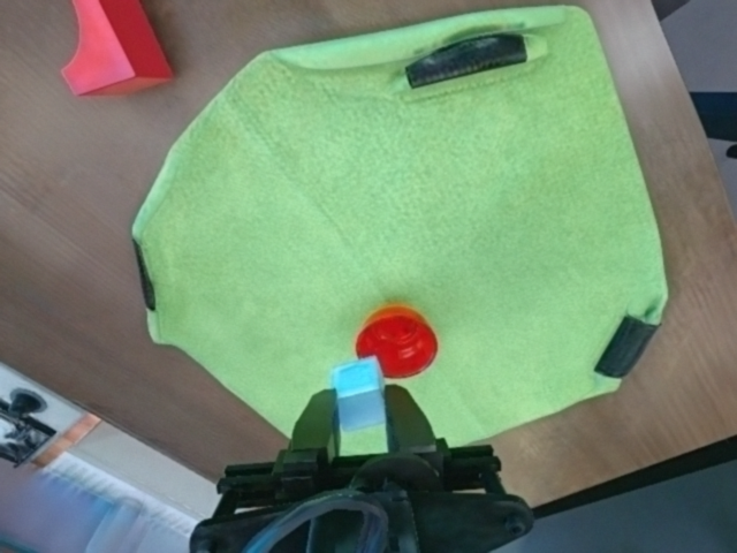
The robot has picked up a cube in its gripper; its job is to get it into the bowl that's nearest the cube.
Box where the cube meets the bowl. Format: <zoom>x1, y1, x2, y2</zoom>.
<zoom>290, 260, 500, 470</zoom>
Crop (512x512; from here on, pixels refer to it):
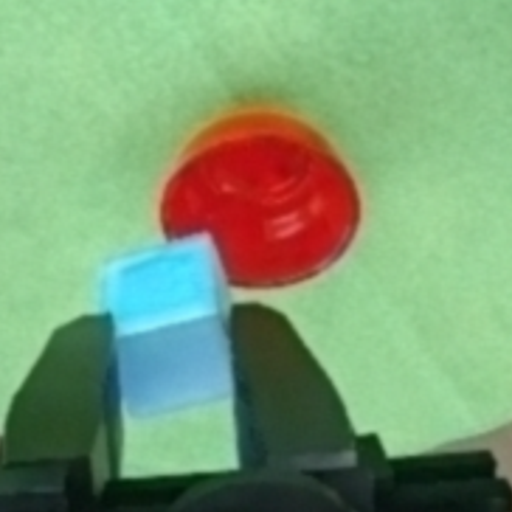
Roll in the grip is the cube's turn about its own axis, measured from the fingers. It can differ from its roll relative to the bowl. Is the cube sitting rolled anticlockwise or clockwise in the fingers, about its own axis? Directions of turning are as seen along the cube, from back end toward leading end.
Anticlockwise
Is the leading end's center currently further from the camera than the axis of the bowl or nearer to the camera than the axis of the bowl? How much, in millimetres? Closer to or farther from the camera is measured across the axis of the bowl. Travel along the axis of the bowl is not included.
Further, 2 mm
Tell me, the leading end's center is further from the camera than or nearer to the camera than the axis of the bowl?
Further
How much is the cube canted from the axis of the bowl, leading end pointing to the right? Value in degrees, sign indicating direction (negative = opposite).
-4
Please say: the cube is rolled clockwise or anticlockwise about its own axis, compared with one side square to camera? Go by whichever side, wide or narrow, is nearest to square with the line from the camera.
Anticlockwise
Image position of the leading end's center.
x=170, y=283
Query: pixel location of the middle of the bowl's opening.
x=259, y=217
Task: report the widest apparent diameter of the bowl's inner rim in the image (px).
180 px
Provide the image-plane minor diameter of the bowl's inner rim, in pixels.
138 px
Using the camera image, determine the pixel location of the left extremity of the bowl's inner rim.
x=169, y=216
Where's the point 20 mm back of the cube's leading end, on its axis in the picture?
x=173, y=355
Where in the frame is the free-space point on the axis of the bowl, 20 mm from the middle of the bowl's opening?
x=264, y=279
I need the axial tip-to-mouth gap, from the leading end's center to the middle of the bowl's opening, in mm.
19 mm
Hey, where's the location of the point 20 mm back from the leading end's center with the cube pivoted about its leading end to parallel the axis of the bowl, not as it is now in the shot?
x=165, y=359
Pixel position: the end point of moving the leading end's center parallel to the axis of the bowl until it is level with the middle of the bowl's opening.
x=174, y=223
